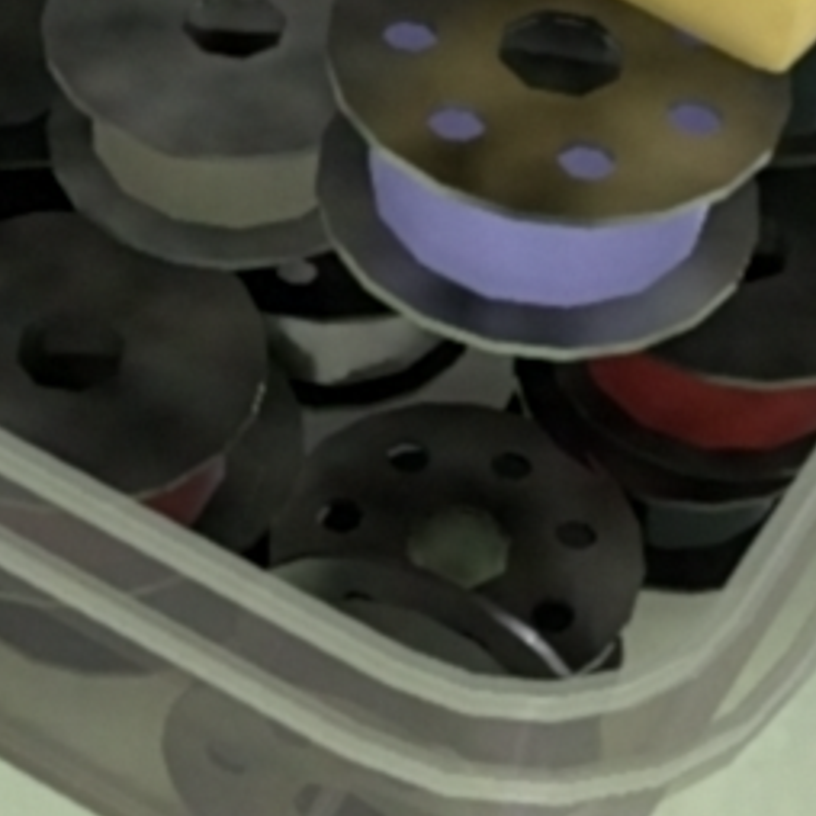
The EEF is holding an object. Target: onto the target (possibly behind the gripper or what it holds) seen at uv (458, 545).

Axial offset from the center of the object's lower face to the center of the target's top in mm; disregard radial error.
29 mm

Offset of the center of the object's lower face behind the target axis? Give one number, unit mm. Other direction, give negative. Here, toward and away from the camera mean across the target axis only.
-1

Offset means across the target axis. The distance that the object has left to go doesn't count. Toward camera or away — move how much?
1 mm away from the camera.

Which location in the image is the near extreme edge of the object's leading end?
(513, 355)

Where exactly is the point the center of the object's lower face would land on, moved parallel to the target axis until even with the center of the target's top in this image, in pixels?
(478, 563)

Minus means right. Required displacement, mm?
1 mm

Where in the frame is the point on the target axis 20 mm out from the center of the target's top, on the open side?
(494, 303)

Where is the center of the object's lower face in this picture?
(537, 192)

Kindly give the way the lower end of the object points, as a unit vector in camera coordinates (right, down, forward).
[-0.13, 0.68, 0.72]

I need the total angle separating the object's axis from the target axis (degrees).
1
